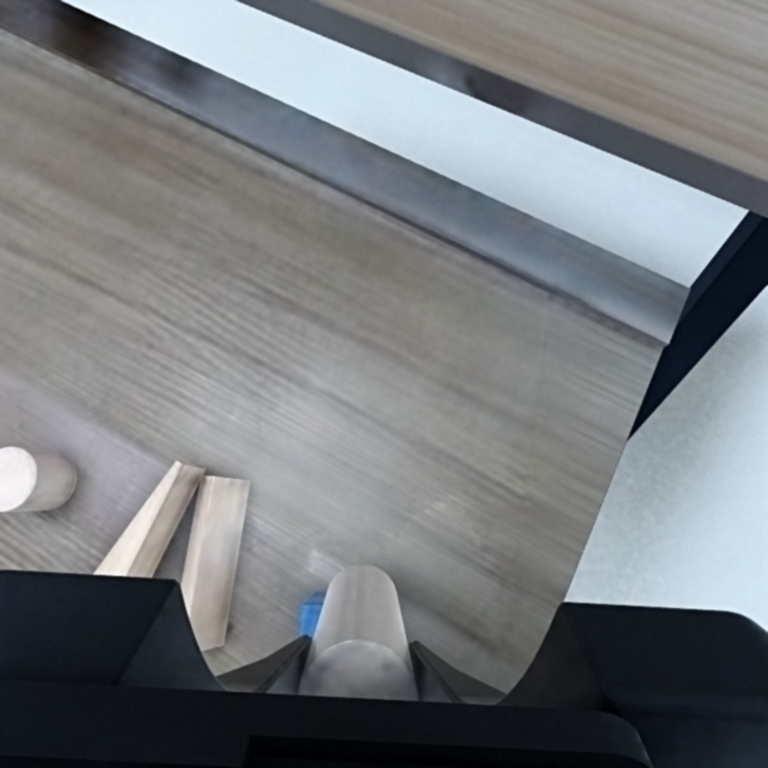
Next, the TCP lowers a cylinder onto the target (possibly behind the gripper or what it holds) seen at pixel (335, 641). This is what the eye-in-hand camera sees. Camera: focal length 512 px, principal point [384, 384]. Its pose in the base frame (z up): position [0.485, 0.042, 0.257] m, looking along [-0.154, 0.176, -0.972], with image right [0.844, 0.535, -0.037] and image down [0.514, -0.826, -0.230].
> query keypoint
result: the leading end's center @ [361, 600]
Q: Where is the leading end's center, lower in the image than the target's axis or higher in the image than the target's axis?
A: higher
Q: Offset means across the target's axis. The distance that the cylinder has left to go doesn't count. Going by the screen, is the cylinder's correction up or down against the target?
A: The correction is down on the screen.
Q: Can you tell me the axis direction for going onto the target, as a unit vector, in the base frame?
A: [0.00, 0.00, -1.00]
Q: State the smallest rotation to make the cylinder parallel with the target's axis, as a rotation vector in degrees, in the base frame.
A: [-2, -6, 0]
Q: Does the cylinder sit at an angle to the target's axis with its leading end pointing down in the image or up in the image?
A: up
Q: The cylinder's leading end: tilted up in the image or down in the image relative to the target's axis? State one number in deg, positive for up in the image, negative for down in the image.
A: 5
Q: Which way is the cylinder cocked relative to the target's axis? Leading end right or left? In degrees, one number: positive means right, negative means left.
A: -4
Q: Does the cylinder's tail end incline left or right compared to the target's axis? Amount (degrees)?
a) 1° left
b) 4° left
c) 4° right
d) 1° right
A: c
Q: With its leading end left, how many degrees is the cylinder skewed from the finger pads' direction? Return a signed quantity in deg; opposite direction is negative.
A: 0
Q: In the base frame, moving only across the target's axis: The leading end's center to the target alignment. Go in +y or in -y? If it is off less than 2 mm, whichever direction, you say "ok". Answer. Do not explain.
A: -y
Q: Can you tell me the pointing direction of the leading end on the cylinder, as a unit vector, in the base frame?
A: [-0.11, 0.04, -0.99]
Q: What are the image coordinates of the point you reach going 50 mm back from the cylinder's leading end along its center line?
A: [359, 645]
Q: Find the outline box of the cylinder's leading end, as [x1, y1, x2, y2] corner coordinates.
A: [326, 563, 397, 638]
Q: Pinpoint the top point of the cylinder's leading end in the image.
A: [362, 563]
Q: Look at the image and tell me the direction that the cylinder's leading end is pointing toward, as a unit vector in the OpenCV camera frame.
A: [-0.03, 0.14, 0.99]
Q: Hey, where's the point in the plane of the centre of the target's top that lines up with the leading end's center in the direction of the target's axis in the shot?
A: [362, 598]
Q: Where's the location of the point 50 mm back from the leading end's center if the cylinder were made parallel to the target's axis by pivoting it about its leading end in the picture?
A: [349, 629]
